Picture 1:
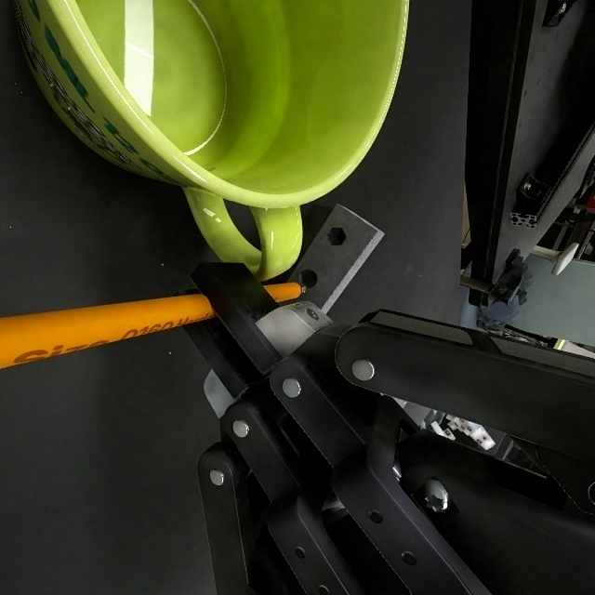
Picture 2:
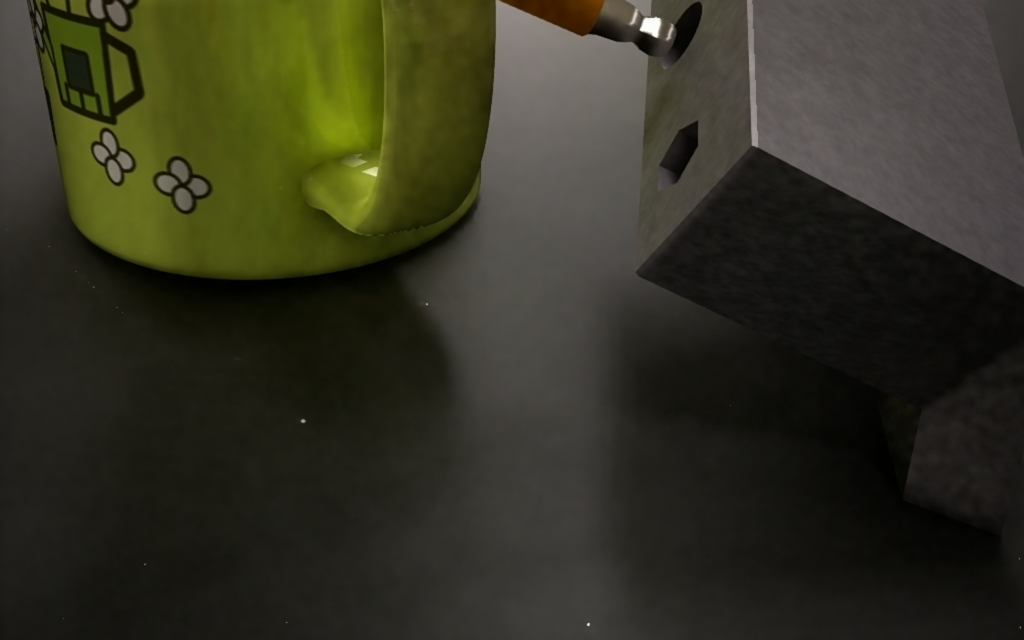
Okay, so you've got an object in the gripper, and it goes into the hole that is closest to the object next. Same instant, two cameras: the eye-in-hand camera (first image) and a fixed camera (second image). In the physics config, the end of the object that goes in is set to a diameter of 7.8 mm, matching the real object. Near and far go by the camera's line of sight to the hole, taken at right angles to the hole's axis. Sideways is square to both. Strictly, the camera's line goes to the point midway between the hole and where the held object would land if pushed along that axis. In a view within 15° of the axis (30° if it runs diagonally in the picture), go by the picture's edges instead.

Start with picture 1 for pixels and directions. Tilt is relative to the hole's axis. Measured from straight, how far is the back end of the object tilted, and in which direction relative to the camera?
3°, away from the camera

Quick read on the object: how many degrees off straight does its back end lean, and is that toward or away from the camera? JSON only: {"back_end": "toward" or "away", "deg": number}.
{"back_end": "away", "deg": 3}

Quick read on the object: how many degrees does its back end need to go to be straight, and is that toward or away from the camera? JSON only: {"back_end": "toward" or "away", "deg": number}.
{"back_end": "toward", "deg": 3}

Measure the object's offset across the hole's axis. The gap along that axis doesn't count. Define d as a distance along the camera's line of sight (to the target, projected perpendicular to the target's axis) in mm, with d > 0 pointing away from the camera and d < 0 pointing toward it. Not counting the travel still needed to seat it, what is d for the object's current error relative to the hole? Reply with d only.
3.7

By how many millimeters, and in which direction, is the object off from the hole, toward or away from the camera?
3.7 mm away from the camera

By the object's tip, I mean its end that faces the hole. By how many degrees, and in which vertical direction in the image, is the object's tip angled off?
5° down

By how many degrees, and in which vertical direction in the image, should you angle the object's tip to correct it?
5° up

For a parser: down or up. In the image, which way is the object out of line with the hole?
down
